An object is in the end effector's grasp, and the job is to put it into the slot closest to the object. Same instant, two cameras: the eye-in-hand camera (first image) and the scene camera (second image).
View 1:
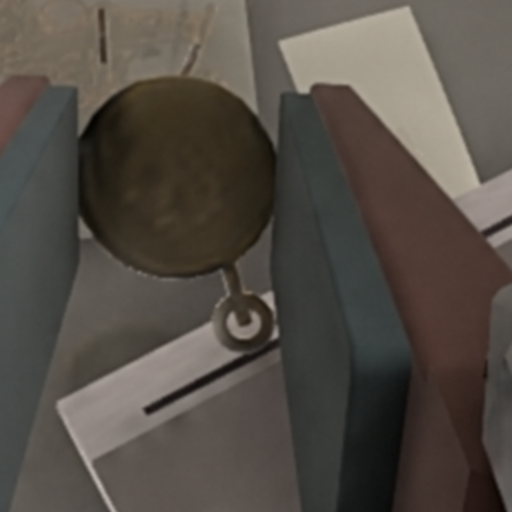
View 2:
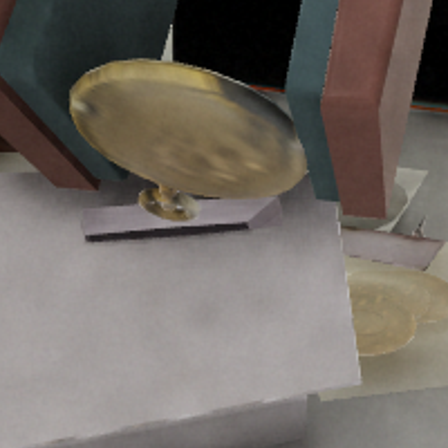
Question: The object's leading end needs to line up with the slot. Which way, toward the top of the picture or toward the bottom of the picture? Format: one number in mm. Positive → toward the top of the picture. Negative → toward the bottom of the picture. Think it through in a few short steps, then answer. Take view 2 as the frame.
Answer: Leading end at [166, 215], slot at [187, 218]
Gap along the axis ≈ 0.5 mm
Pushed straight in, it lands at [166, 216]
Its miss has a component of 0.4 px toward the top of the picture
Scale that way ≈ 8.32 px/mm
Offset = 0.4 / 8.32 = 0.0 mm
So: 0.0
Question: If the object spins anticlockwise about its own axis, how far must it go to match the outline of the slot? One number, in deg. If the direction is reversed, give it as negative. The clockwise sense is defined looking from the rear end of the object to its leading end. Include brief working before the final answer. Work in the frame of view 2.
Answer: Across its leading end, its midline runs from [142, 209] to [190, 221]
Matched to the slot, that would run from [141, 217] to [190, 213]
So it's rolled about 20° clockwise
So: 20
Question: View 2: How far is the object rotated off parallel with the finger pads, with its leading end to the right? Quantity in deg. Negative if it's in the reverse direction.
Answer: -26
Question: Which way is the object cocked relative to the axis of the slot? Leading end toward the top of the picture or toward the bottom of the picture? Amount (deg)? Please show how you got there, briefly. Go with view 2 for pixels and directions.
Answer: Leading end at [166, 215]
30 mm back along its center line: [212, 90]
If it were straight, that would be at [203, 143]
The difference has a component of 55.7 px toward the top of the picture
At about 12.53 px/mm, that's 55.7 / 12.53 = 4.4 mm
Its rear end leans asin(4.4 / 30) = 8° that way, so its leading end points toward the bottom of the picture
So: down, 8 degrees
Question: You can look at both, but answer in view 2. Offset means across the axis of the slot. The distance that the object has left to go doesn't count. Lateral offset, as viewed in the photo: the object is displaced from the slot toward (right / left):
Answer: Left
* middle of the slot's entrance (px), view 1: [237, 363]
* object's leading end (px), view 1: [256, 349]
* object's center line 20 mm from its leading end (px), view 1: [179, 186]
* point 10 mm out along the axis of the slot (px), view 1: [199, 280]
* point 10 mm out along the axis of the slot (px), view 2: [199, 201]
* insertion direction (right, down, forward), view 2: [-0.40, 0.12, 0.91]
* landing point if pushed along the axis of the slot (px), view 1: [257, 353]
